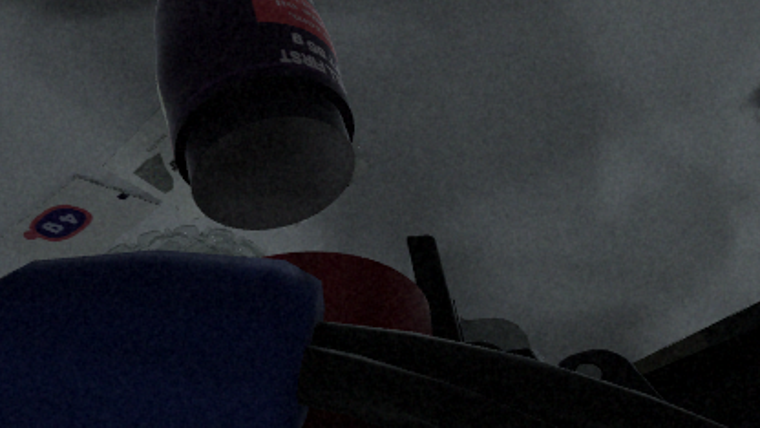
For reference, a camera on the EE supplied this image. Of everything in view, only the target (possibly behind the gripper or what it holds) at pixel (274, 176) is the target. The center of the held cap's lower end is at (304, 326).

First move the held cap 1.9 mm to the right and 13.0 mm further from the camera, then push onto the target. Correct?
Not yet. Swing the held cap's back end 10 degrees to the right, pivoting on its leading end. Then make that move, and slide it straight on.
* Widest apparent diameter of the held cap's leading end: 252 px
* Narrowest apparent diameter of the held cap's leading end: 138 px
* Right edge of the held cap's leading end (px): (429, 310)
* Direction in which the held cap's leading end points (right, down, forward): [-0.06, -0.69, 0.72]
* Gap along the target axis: 50.9 mm
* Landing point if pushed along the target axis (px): (258, 144)
